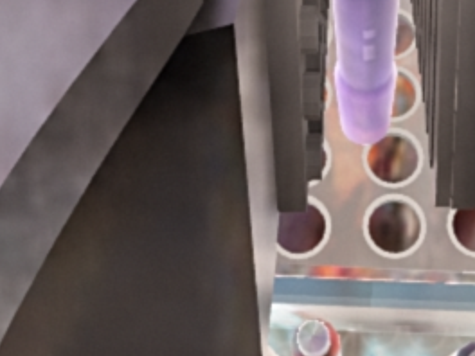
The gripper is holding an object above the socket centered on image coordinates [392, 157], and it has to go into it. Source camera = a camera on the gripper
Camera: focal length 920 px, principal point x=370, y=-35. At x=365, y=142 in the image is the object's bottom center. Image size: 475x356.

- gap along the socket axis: 1.7 mm
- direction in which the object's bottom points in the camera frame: [-0.01, 0.46, 0.89]

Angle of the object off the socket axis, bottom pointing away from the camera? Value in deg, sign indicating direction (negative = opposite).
0

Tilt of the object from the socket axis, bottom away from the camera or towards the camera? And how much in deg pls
0°
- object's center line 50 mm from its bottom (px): x=365, y=60
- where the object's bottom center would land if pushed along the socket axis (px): x=365, y=144
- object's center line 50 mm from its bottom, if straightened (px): x=366, y=63

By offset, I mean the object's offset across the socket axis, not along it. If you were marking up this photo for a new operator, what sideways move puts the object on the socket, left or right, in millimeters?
Right, 6.4 mm

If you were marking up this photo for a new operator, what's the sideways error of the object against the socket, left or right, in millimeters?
Left, 6.4 mm

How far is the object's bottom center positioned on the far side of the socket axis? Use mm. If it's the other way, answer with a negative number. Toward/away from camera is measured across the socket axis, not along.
2.4
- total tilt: 0°
